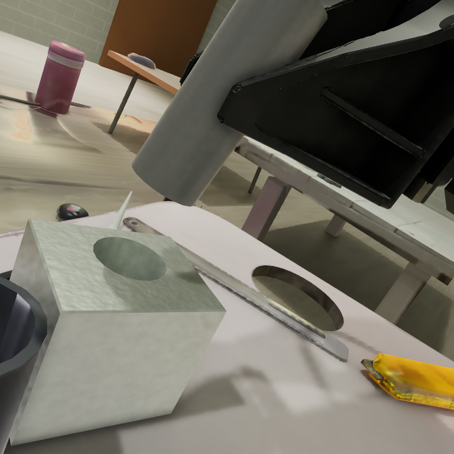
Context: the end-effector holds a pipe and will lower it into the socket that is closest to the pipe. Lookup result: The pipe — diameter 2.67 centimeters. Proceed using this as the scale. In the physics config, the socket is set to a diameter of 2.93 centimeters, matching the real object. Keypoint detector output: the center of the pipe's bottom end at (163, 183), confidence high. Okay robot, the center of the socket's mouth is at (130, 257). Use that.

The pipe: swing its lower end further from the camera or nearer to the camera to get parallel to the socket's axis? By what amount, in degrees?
further, 2°
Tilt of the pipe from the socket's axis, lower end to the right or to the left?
left
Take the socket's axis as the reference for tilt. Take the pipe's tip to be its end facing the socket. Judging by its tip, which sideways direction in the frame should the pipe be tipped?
Right
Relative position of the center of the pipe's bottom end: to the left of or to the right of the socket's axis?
right
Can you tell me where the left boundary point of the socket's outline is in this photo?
(94, 243)
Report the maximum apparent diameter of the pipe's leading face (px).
75 px
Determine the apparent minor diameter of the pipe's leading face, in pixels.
19 px
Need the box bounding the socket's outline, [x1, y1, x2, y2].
[93, 236, 166, 280]
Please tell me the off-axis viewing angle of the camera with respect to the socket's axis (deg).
61°
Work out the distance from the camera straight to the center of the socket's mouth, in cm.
16.6 cm
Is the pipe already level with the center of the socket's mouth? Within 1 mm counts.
no
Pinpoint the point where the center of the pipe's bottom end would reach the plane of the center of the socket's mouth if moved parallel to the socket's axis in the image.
(132, 258)
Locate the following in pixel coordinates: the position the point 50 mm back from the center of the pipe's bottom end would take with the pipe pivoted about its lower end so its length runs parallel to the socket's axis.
(221, 48)
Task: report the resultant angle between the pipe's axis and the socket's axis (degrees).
11°
